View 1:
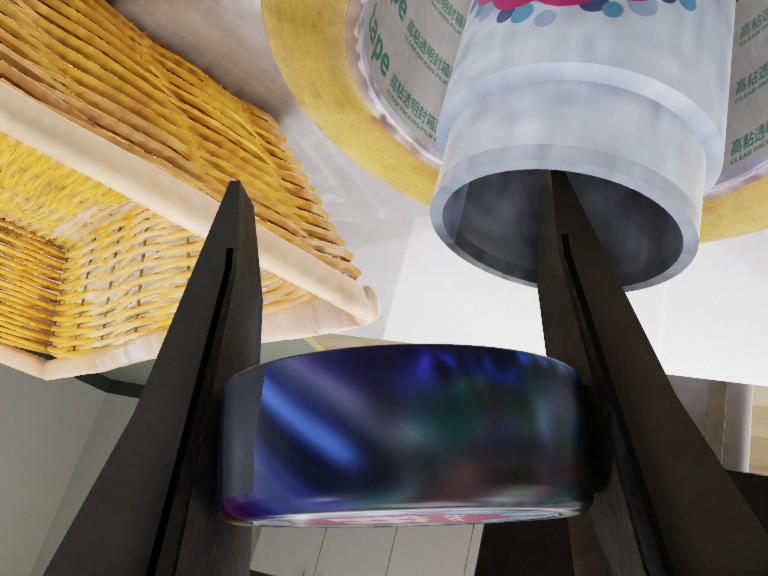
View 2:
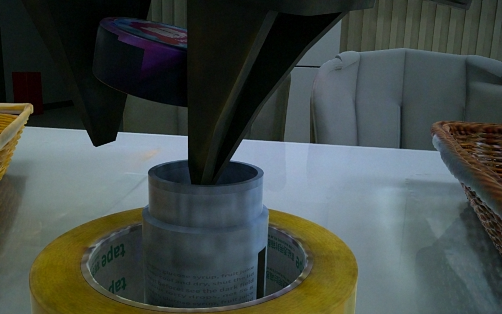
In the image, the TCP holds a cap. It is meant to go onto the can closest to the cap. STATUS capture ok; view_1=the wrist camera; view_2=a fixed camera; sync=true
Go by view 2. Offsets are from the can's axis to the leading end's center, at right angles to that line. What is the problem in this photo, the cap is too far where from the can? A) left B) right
A
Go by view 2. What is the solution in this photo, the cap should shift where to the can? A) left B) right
B
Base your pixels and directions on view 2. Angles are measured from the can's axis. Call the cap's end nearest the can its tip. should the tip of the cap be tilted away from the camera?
no
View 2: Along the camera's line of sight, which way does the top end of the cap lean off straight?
Toward the camera
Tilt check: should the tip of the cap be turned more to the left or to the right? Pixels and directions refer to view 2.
right
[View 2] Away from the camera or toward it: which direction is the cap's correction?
Toward the camera.
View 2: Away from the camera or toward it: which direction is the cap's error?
Away from the camera.
